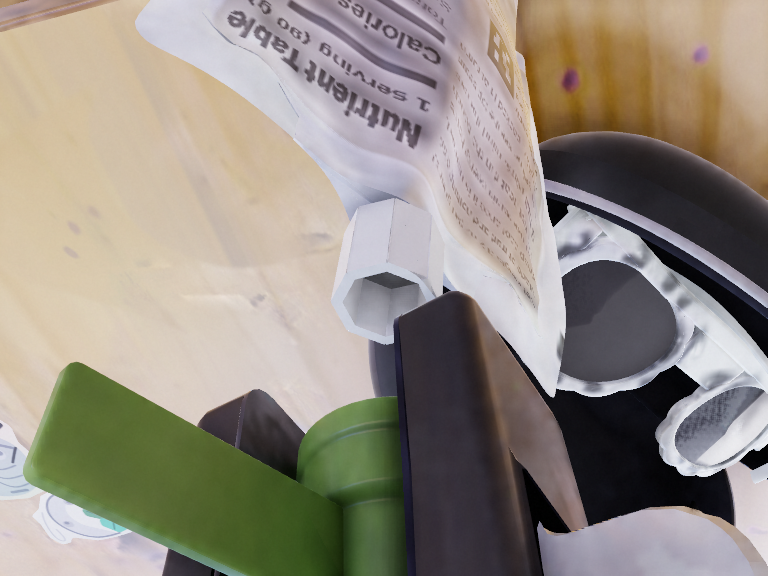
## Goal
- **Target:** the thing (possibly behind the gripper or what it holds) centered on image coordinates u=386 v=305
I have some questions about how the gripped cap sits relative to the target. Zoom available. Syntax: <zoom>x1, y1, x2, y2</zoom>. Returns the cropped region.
<zoom>200, 116, 660, 576</zoom>
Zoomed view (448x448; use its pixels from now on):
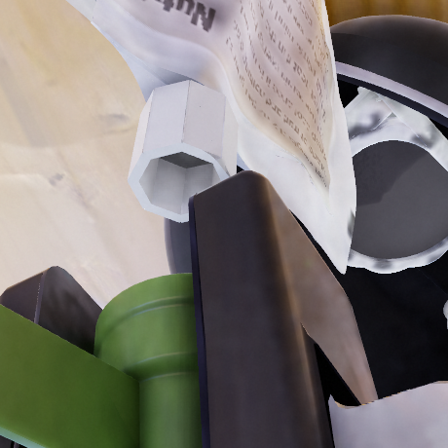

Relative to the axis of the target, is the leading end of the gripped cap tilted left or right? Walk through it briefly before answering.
Leading end at [188, 329]
10 mm back along its center line: [189, 421]
If it were straight, that would be at [180, 420]
The difference has a component of 8.7 px right
At about 11.23 px/mm, that's 8.7 / 11.23 = 0.8 mm
Its tail end leans asin(0.8 / 10) = 5° that way, so its leading end points left
=> Left

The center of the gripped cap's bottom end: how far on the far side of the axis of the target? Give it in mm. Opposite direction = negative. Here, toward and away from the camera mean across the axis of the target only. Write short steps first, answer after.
Leading end at [188, 329], target at [181, 184]
Gap along the axis ≈ 19.6 mm
Pushed straight on, it lands at [199, 194]
Its miss has a component of 7.7 px away from the camera
Scale that way ≈ 6.3 px/mm
Offset = 7.7 / 6.3 = 1.2 mm
=> 1.2

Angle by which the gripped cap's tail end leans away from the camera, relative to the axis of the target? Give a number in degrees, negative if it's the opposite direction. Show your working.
If it were straight, the gripped cap would be seen about 53° from end-on
It's seen about 53° from end-on
Its tail end leans 53 - 53 = 0°
=> 0

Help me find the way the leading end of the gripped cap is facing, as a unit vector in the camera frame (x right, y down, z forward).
[0.00, -0.67, 0.74]

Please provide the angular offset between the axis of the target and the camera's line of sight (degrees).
42 degrees

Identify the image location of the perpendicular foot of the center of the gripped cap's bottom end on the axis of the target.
[166, 319]
